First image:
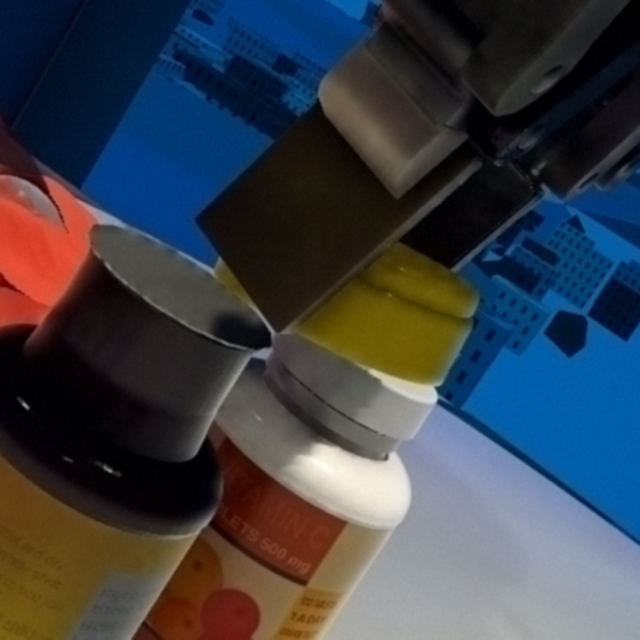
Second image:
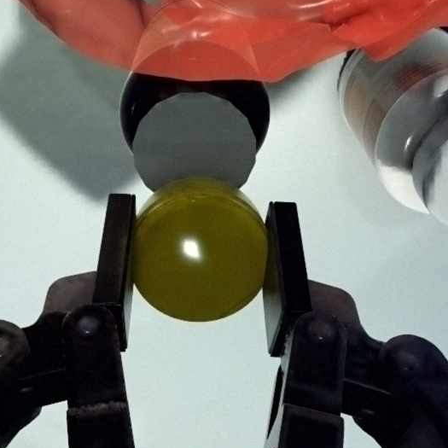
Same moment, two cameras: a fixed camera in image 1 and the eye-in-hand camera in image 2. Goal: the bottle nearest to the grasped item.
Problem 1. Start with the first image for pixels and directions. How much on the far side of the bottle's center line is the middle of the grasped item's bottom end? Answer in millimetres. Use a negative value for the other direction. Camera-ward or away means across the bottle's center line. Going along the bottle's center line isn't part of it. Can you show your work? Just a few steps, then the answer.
The first image: leading end at (326, 323), bottle at (180, 284)
The second image: leading end at (198, 240), bottle at (194, 153)
Let g be the gap along the axis, d the offset away from the first image's camera, and s the offset to the right in the first image
s ≈ 23.3 mm
In the first image it looks 7.2 mm out along the axis: 0.97 g + 0.26 d - 0.02 s = 7.2
In the second image it looks 1.2 mm across the axis (right is positive): 0.96 d + 0.29 s = 1.2
Solving: g = 9.5 mm, d = -5.8 mm
So: -5.8
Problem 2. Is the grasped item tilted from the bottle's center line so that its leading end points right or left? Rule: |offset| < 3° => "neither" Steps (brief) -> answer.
Leading end at (326, 323)
10 mm back along its center line: (353, 266)
If it were straight, that would be at (360, 270)
The difference has a component of 8.0 px left
At about 6.44 px/mm, that's 8.0 / 6.44 = 1.2 mm
Its rear end leans asin(1.2 / 10) = 7° that way, so its leading end points right
So: Right
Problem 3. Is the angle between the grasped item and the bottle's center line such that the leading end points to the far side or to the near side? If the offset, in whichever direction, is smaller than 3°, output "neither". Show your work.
If it were straight, the grasped item would be seen about 77° from end-on
It's seen about 81° from end-on
Its rear end leans 81 - 77 = 4° to the far side, so its leading end points to the near side
So: Near side
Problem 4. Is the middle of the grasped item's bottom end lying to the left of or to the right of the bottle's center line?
Right
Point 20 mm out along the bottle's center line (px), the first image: (243, 183)
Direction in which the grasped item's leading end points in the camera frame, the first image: [-0.42, 0.91, 0.03]
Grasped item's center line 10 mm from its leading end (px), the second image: (199, 255)
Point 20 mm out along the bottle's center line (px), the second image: (194, 185)
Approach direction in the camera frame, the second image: [0.01, -0.54, 0.84]
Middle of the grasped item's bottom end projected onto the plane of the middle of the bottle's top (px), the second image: (198, 224)
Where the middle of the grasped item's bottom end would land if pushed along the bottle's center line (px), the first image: (295, 371)
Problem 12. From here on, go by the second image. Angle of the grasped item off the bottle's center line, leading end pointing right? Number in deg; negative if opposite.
-1
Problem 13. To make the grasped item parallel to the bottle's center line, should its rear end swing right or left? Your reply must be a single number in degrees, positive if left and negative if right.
1
